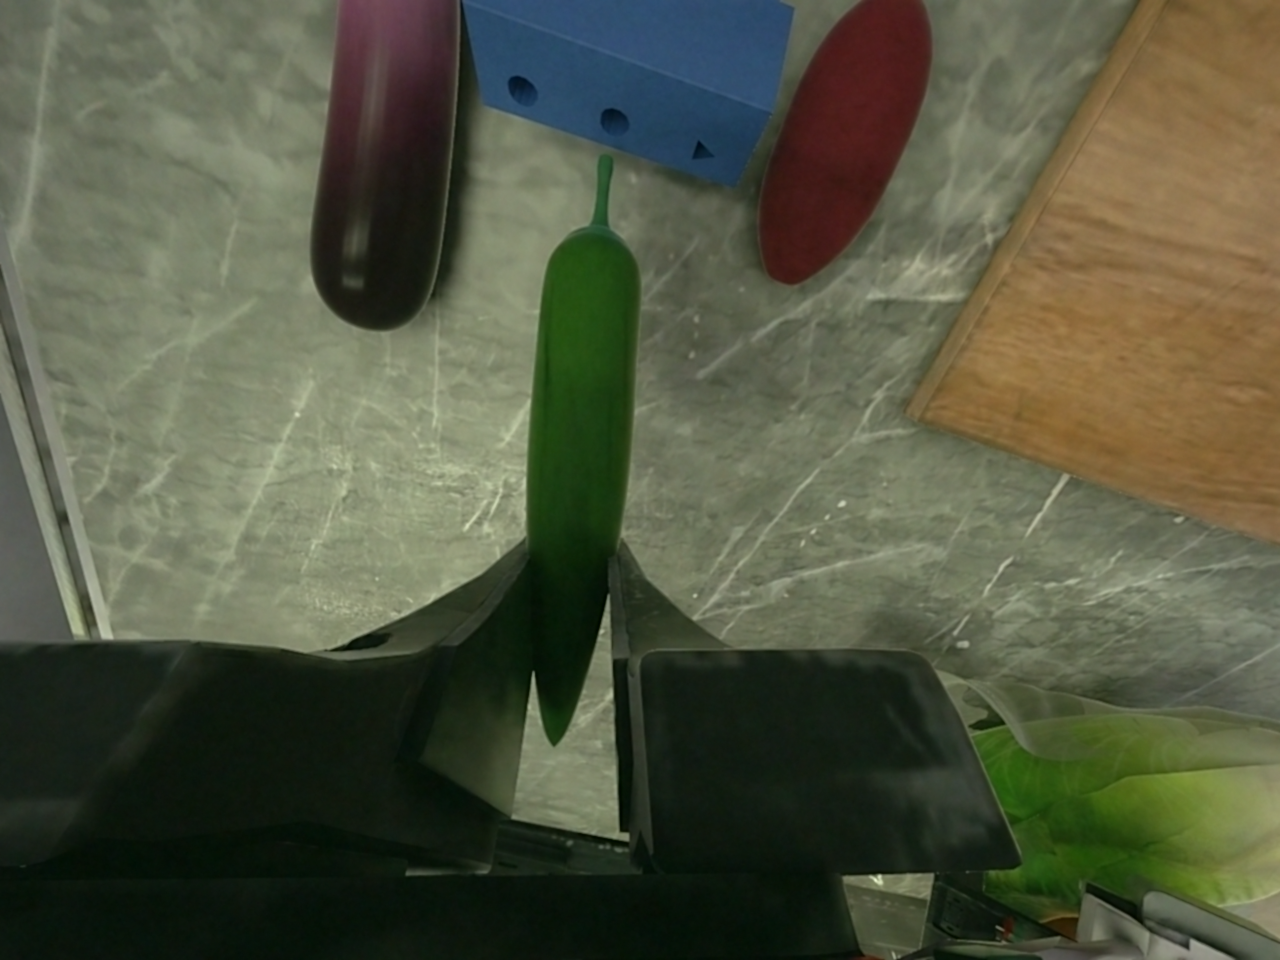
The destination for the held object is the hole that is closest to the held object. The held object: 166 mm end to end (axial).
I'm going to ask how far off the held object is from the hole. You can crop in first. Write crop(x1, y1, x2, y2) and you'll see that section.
crop(500, 80, 670, 250)
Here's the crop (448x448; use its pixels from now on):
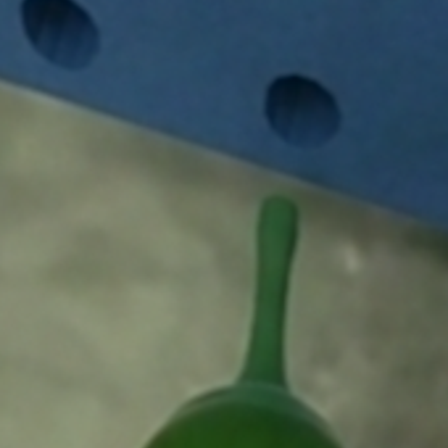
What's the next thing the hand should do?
Tilt the held object's back end 9° left, pivoting on its leading end. Shift the held object 3.7 mm towards the camera. Then guide it straight in.
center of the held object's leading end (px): (279, 209)
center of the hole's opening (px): (301, 112)
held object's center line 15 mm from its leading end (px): (269, 336)
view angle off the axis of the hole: 47°
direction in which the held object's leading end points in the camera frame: [0.07, -0.99, 0.10]
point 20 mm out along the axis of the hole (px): (259, 276)
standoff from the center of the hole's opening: 8.6 mm
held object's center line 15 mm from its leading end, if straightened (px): (248, 330)
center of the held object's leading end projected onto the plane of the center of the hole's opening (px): (296, 140)
